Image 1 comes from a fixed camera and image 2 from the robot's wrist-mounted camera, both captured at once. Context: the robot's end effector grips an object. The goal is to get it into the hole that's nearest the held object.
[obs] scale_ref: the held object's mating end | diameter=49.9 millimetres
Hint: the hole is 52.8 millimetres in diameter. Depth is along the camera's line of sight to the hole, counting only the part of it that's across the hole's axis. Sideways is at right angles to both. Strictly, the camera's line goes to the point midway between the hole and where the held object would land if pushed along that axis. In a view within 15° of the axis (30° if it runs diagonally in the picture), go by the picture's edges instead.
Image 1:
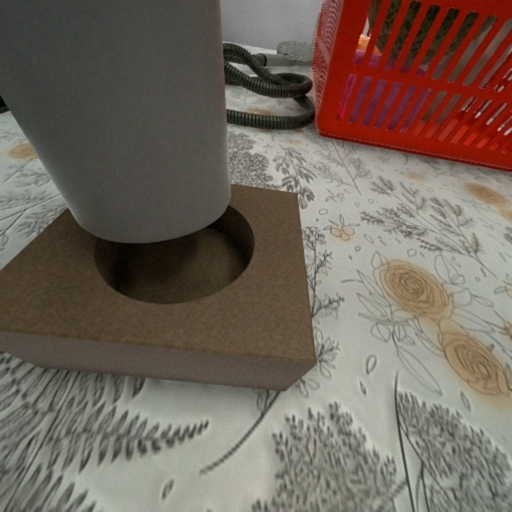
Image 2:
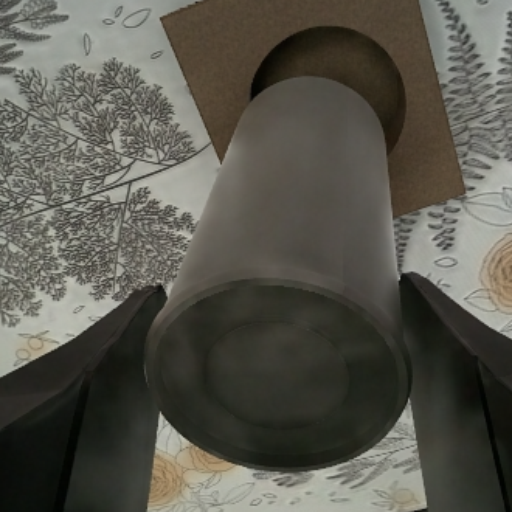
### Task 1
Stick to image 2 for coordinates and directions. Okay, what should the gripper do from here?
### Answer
Tilt the object's rear end 5° to the right and 8° toward the top of the picture, pivoting on its leading end. Move the object 5.9 mm to the right and 11.5 mm toward the top of the picture. Then push it straight in.
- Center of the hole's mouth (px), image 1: (180, 237)
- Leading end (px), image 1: (161, 202)
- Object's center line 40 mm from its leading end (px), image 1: (116, 47)
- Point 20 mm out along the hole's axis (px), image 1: (171, 187)
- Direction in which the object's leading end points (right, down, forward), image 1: [-0.02, 0.75, 0.66]
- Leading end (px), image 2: (309, 150)
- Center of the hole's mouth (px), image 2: (326, 111)
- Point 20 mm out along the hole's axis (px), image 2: (330, 124)
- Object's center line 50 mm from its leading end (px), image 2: (298, 224)
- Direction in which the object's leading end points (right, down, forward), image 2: [0.08, -0.58, 0.81]
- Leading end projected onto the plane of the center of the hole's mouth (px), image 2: (308, 145)
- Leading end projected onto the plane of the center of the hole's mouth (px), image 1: (164, 217)
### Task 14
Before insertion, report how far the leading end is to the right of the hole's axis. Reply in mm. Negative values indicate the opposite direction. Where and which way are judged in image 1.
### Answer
-4.0
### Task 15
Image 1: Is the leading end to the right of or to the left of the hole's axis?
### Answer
Left
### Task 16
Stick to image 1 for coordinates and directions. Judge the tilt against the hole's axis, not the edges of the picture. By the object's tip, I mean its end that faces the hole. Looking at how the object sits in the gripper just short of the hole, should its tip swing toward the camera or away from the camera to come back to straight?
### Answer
Its tip should swing 9° away from the camera.
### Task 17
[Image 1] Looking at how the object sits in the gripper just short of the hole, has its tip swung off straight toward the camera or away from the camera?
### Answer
Its tip has swung 9° toward the camera.
